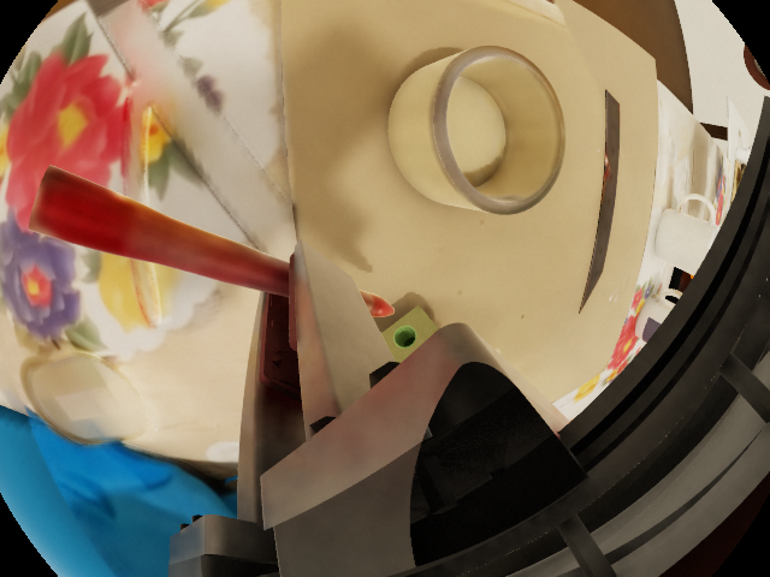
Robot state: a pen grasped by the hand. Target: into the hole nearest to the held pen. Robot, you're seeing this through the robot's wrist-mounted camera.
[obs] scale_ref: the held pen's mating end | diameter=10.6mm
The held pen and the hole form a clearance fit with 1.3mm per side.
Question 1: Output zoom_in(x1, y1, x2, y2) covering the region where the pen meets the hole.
zoom_in(310, 240, 440, 370)
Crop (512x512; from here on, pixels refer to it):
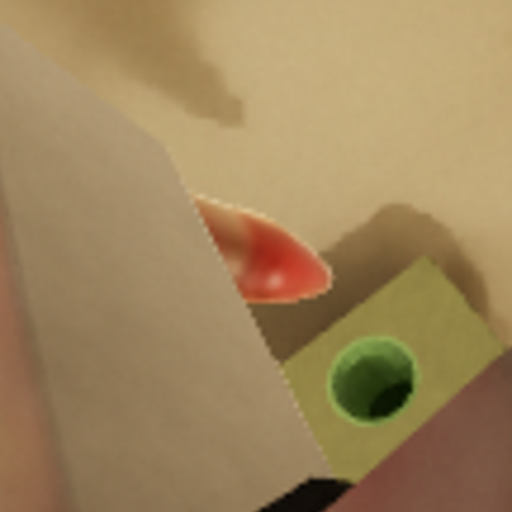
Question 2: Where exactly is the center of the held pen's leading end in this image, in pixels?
(317, 278)
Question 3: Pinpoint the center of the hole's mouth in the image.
(372, 380)
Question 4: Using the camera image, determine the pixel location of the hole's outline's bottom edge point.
(374, 421)
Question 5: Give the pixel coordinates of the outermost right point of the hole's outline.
(414, 375)
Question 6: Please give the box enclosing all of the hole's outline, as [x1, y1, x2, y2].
[331, 340, 414, 421]
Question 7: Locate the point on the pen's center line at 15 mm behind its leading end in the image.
(266, 264)
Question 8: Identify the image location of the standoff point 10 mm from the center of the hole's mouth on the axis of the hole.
(354, 358)
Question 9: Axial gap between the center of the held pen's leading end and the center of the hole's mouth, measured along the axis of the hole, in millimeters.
32 mm
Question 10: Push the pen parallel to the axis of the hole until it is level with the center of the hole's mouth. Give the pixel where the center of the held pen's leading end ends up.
(381, 360)
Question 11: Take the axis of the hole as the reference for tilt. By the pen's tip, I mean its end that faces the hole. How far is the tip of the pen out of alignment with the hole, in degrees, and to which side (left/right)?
7 degrees, right
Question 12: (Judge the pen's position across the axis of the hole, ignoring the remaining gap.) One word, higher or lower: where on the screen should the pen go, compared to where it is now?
lower
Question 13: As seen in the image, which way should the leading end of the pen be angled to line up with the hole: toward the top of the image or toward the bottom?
bottom
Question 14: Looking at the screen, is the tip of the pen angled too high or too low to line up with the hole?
Too high
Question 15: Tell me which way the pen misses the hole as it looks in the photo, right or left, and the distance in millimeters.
Right, 1 millimeter
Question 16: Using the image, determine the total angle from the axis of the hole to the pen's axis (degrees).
17 degrees
